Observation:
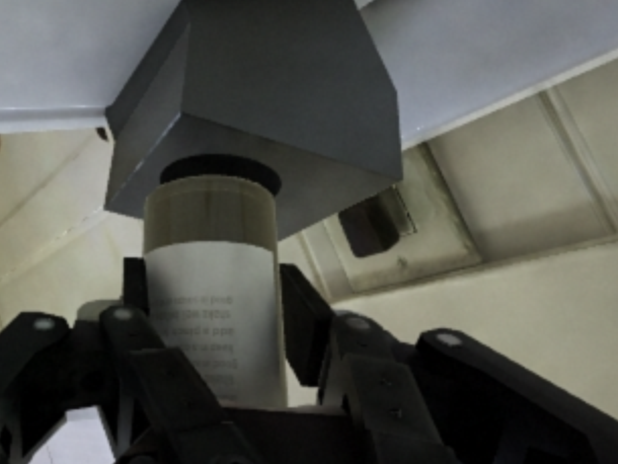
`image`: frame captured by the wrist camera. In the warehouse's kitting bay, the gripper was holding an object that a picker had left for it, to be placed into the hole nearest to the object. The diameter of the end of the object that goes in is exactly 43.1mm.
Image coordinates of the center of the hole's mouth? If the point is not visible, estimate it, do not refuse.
[218, 184]
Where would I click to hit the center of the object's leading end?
[207, 200]
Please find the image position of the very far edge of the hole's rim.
[216, 209]
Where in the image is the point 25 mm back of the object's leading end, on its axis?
[208, 271]
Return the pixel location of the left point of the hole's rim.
[159, 180]
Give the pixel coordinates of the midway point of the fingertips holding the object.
[204, 285]
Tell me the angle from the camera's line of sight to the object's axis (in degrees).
67
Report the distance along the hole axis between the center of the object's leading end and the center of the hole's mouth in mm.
16.1 mm
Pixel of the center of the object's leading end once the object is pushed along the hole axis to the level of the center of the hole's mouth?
[211, 159]
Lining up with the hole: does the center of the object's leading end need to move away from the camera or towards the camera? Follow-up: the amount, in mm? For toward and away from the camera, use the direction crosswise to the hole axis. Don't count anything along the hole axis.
18.8 mm away
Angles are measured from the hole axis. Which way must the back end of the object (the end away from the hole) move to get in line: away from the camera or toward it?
Toward it
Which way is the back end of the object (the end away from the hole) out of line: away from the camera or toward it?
Away from the camera
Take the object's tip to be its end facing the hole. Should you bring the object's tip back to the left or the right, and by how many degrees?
The right, 5°
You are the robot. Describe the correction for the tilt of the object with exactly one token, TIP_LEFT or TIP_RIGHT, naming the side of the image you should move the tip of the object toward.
TIP_RIGHT
